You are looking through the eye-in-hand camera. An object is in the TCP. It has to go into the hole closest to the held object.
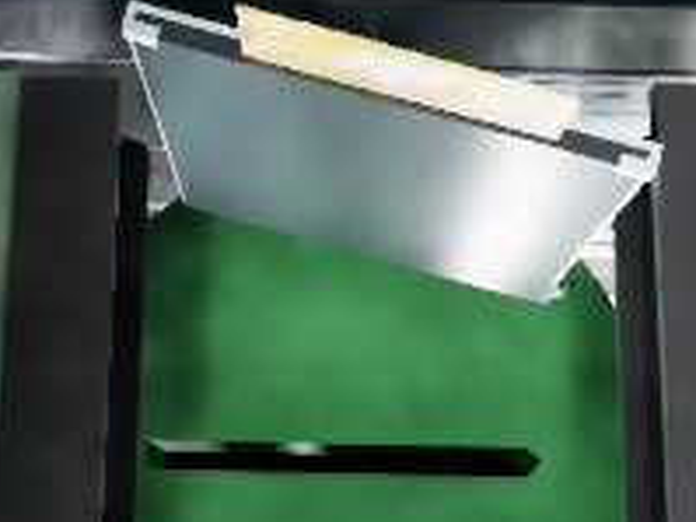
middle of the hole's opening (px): (344, 458)
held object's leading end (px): (372, 247)
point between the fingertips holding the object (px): (383, 104)
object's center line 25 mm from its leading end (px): (379, 197)
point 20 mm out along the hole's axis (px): (344, 448)
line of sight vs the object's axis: 12 degrees
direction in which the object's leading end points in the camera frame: [-0.04, 0.24, 0.97]

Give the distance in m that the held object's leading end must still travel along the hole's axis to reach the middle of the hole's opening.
Unclear when looking along the axis: about 0.000 to 0.014 m. A look from the side would settle it.
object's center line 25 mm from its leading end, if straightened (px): (377, 200)
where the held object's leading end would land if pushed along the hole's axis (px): (371, 256)

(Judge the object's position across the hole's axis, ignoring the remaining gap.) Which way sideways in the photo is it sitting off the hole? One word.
right

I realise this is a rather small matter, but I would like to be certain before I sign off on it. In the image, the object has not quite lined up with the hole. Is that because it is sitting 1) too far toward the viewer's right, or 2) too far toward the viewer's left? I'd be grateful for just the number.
1

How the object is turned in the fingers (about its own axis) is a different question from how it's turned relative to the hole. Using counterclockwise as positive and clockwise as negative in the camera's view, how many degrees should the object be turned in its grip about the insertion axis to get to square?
+15°

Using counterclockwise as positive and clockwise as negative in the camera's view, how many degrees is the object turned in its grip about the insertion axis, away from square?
-15°

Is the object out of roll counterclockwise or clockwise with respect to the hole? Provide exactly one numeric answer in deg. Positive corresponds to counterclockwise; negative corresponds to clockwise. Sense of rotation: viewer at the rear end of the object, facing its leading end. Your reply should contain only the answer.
-14

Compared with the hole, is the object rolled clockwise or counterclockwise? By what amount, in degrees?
14 degrees clockwise

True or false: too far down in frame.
False

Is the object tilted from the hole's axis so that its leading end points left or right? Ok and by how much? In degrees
0 degrees

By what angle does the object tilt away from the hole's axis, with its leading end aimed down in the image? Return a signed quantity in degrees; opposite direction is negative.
1
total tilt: 1 degree
